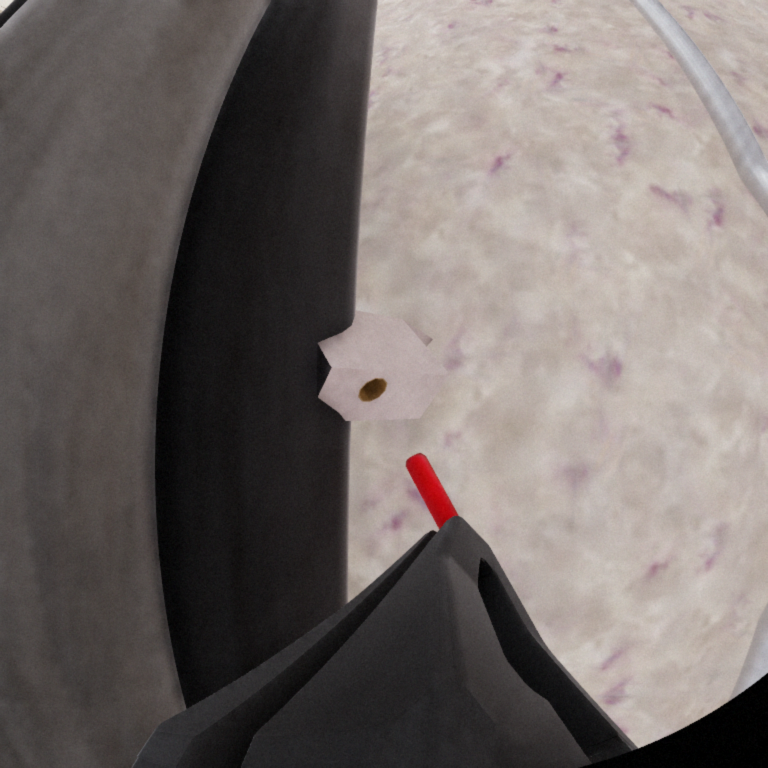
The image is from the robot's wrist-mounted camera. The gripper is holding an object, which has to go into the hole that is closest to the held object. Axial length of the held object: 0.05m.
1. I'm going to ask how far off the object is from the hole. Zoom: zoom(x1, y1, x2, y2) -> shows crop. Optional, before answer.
zoom(260, 320, 500, 560)
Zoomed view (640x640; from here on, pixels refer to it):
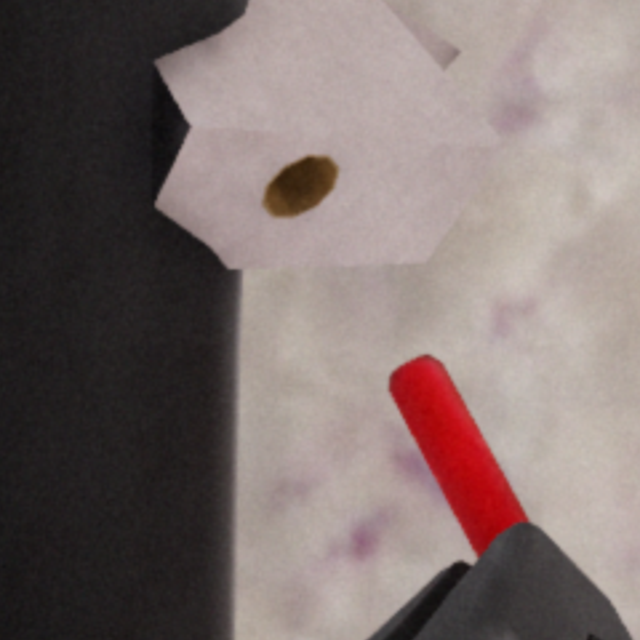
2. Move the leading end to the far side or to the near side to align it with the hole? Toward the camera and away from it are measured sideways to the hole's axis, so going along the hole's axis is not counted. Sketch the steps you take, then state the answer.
Leading end at (407, 361), hole at (301, 187)
Gap along the axis ≈ 23.7 mm
Pushed straight in, it lands at (305, 202)
Its miss has a component of 15.2 px to the far side
Scale that way ≈ 5.18 px/mm
Offset = 15.2 / 5.18 = 2.9 mm
Final answer: Near side
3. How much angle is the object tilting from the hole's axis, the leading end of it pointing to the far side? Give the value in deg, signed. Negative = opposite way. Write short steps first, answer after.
If it were straight, the object would be seen about 65° from end-on
It's seen about 77° from end-on
Its back end leans 77 - 65 = 12° to the far side, so its leading end points to the near side
Final answer: -12
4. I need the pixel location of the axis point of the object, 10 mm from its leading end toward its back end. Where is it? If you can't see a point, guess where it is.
(453, 447)
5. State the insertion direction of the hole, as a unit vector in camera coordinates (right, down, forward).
[-0.45, -0.67, 0.59]
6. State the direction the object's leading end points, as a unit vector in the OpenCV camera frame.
[-0.44, -0.80, 0.41]
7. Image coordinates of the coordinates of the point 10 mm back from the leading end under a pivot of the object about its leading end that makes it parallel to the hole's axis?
(457, 439)
